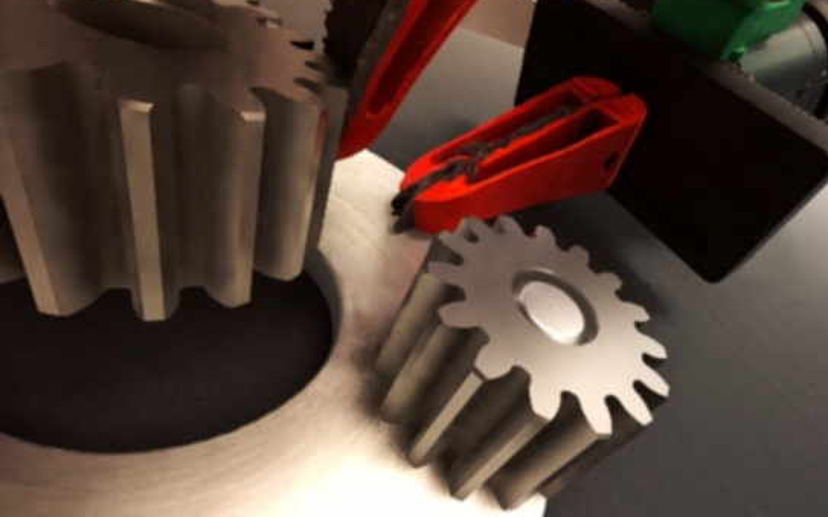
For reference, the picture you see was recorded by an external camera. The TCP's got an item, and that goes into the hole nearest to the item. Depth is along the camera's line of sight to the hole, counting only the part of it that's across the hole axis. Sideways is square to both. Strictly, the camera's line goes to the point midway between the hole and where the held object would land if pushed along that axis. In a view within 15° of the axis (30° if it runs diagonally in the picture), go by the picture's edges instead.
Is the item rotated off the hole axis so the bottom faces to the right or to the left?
Right
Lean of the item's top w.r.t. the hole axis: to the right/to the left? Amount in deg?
2 degrees left
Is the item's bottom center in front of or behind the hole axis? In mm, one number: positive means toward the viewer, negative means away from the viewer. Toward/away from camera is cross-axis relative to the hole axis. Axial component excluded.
-3.7
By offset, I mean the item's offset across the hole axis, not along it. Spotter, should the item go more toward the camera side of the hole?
Yes
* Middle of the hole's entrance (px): (176, 292)
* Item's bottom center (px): (161, 212)
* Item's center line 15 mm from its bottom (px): (155, 112)
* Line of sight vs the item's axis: 54 degrees
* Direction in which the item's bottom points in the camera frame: [-0.37, 0.74, 0.56]
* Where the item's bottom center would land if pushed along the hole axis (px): (163, 275)
